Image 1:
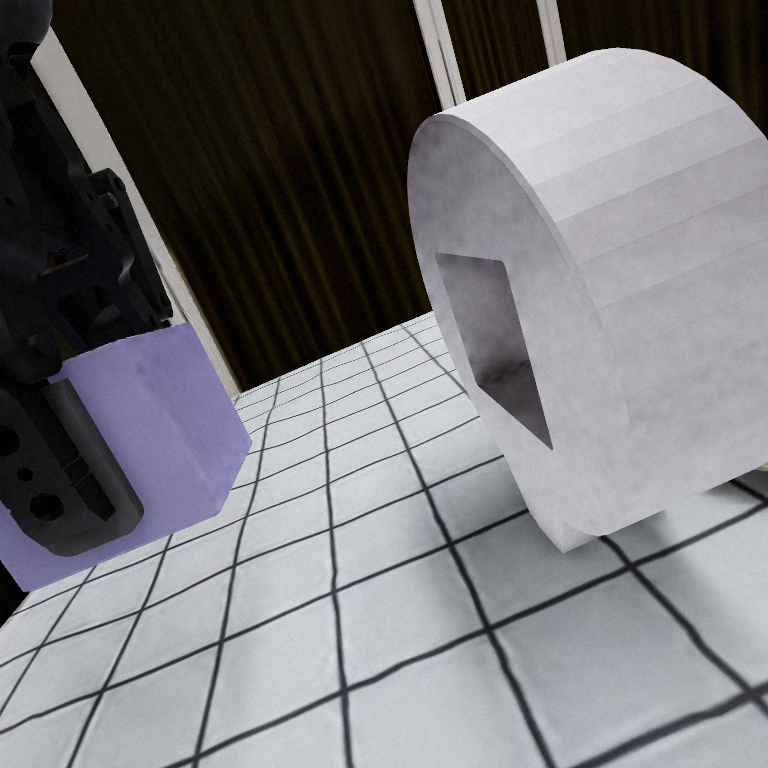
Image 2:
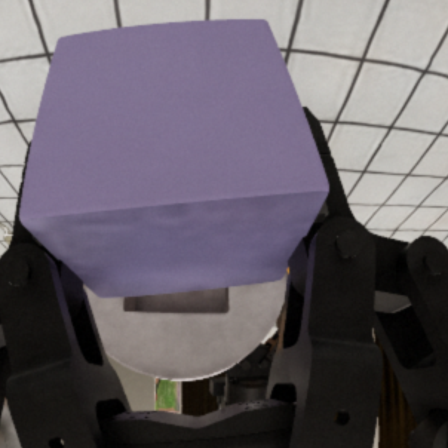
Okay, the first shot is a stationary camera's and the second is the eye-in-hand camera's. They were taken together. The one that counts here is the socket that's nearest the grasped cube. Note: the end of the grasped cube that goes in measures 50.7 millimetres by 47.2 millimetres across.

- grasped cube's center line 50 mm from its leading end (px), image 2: (170, 87)
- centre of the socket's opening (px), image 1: (486, 339)
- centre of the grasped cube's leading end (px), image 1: (204, 403)
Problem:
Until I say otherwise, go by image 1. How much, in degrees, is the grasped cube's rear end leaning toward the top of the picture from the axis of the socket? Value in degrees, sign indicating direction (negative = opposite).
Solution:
0
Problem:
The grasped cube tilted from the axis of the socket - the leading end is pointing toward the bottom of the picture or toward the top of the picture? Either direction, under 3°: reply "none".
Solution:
none
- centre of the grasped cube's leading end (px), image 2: (182, 215)
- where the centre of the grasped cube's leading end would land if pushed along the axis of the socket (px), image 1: (463, 293)
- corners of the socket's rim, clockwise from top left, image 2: (131, 222), (227, 223), (229, 313), (122, 311)
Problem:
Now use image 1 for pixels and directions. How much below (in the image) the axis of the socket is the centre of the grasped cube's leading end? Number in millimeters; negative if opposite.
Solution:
-15
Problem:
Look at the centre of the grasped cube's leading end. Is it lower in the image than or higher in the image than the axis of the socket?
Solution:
higher
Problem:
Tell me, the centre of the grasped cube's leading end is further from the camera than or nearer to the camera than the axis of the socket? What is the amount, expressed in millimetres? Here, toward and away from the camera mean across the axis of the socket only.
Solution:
further, 4 mm
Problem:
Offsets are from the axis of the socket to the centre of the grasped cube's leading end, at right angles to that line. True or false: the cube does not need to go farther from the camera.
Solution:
True
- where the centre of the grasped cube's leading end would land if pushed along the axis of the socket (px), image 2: (191, 290)
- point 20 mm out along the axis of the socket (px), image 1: (422, 366)
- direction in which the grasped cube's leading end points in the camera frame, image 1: [0.92, -0.39, 0.03]
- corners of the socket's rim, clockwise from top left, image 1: (433, 251), (504, 261), (554, 452), (476, 384)
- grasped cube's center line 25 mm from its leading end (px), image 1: (123, 437)
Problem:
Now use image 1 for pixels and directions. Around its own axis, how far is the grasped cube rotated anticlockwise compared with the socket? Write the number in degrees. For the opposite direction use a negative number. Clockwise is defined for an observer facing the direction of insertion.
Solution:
7
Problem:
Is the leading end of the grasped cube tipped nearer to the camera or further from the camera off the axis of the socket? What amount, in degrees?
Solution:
0°
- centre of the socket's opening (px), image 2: (177, 266)
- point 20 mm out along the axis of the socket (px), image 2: (174, 251)
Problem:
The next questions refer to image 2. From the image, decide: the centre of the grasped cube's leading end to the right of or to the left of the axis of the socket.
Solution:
right
